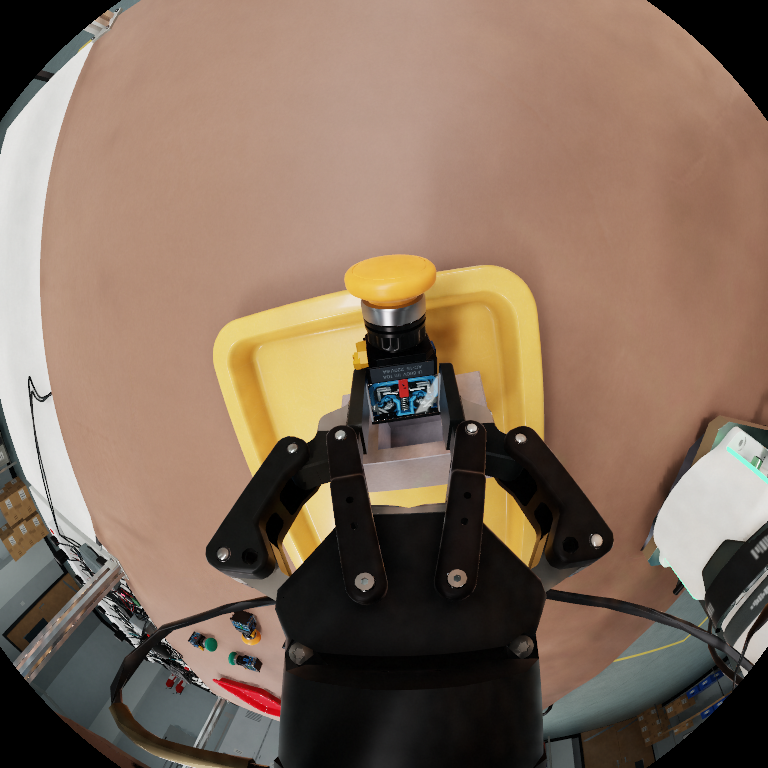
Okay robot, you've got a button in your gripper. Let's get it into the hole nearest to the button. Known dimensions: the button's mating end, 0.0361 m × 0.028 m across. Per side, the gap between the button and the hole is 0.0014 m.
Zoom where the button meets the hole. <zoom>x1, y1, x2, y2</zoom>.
<zoom>220, 240, 480, 500</zoom>
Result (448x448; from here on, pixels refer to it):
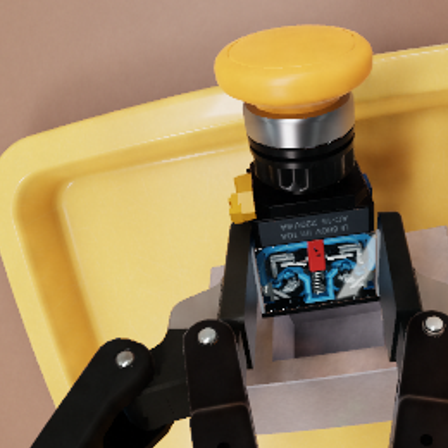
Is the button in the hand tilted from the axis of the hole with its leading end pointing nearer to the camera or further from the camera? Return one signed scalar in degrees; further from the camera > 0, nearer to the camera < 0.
-8
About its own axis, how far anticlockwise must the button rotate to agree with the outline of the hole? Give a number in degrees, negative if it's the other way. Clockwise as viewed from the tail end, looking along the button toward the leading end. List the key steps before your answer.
Across its leading end, its midline runs from [259, 287] to [370, 270]
Matched to the hole, that would run from [259, 281] to [372, 276]
So it's rolled about 8° anticlockwise
Answer: -8
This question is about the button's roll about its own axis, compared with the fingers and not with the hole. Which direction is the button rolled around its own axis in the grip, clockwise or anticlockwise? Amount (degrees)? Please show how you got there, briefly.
Across its leading end, its midline runs from [259, 287] to [370, 270]
Square in the fingers, that would run from [259, 282] to [371, 275]
So it's rolled about 6° anticlockwise
Answer: 6° anticlockwise
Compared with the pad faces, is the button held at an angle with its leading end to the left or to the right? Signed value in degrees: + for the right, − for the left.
2
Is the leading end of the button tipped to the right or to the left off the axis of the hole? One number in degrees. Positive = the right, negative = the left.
-13
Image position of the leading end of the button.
[315, 279]
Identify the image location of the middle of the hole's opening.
[325, 315]
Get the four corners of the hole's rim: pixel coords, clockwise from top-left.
[274, 288], [376, 271], [384, 345], [272, 361]
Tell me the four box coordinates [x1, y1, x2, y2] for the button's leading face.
[257, 243, 380, 318]
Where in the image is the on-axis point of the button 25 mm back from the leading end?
[309, 216]
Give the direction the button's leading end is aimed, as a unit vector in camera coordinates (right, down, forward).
[0.11, 0.76, 0.64]
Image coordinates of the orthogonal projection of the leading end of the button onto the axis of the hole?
[310, 280]
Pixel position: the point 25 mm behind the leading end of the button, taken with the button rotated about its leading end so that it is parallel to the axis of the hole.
[294, 229]
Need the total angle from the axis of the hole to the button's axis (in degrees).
15
